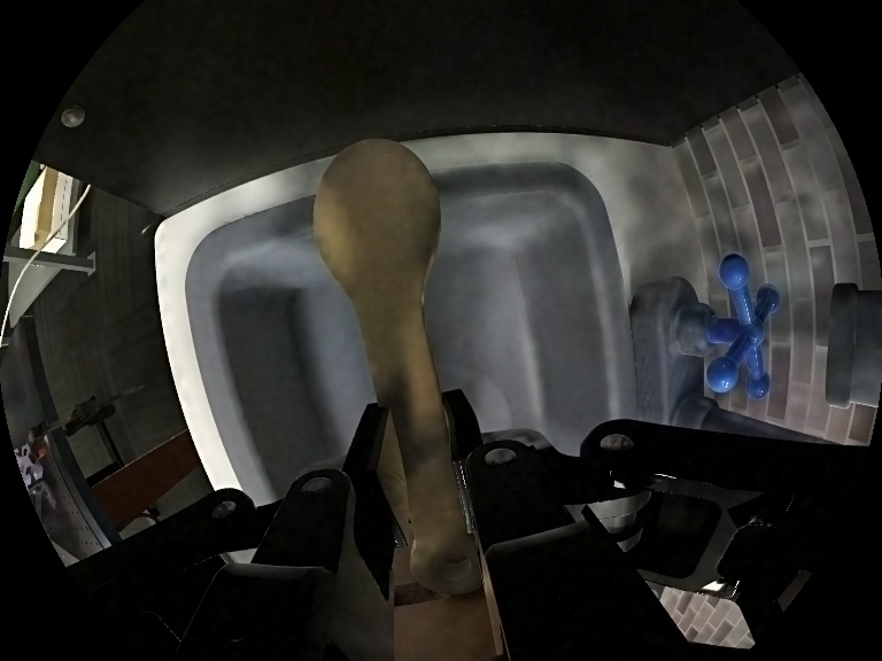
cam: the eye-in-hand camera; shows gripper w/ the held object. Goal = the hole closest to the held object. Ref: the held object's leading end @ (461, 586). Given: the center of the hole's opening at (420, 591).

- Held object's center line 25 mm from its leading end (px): (446, 535)
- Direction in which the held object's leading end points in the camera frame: [0.21, 0.98, -0.07]
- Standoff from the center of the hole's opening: 2.1 mm
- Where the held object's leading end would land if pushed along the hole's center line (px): (462, 589)
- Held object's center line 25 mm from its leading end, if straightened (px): (445, 542)
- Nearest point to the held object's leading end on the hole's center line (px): (419, 588)

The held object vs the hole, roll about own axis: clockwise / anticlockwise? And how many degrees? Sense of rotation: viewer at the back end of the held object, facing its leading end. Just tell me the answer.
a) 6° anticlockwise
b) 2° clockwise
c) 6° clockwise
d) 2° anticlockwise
c

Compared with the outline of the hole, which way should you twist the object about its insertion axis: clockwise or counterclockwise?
Twist it counterclockwise.

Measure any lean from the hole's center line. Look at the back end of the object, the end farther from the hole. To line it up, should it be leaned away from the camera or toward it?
Toward it

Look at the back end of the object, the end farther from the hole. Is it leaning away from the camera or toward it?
Away

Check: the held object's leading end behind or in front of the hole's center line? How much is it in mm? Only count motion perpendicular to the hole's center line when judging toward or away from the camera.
5.6 mm in front

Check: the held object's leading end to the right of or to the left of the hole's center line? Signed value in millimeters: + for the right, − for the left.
14.2

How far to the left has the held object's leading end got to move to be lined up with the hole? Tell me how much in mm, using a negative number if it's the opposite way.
14.2

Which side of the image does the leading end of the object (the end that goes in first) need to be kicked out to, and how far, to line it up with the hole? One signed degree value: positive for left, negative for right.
-3°

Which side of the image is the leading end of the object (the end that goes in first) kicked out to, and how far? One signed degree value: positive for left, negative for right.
3°

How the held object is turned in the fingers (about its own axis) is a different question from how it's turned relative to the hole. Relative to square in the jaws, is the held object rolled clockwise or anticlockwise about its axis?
Clockwise
